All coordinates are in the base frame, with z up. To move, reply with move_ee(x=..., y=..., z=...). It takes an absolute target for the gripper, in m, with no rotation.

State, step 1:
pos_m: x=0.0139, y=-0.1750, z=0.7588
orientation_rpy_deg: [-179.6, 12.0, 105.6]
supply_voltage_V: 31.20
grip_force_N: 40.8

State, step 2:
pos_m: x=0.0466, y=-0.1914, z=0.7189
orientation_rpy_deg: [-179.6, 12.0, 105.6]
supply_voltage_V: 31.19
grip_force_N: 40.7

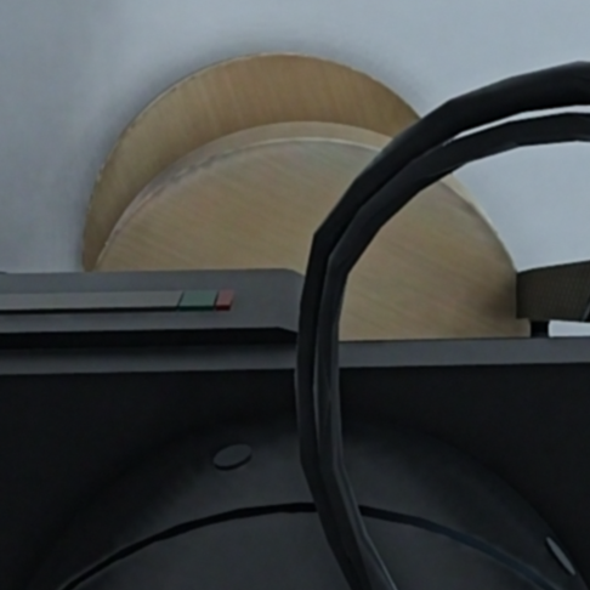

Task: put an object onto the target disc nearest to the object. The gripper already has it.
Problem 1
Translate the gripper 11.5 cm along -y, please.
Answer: move_ee(x=0.0466, y=-0.3064, z=0.7189)
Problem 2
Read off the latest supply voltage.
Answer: 31.19 V
